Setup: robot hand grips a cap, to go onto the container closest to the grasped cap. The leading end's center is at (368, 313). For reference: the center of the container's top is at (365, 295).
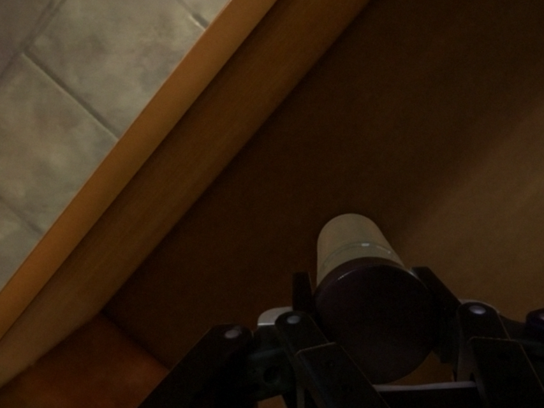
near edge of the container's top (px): (353, 253)
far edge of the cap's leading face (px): (383, 366)
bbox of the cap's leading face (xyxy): [309, 256, 427, 368]
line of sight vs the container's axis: 22°
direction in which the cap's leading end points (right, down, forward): [-0.02, -0.15, 0.99]
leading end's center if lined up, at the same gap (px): (371, 317)
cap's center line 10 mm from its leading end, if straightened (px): (371, 325)
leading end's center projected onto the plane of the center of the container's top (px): (362, 292)
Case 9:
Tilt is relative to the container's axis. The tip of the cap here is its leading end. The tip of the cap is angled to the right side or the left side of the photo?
It is angled to the left side.
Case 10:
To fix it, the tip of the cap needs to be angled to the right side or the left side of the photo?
It needs to be angled to the right side.
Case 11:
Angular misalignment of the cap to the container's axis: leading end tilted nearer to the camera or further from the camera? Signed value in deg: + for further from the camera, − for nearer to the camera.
+1
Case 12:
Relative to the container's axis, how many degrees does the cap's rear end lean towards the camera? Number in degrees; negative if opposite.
+1
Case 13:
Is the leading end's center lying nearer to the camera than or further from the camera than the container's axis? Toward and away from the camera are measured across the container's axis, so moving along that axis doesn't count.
nearer
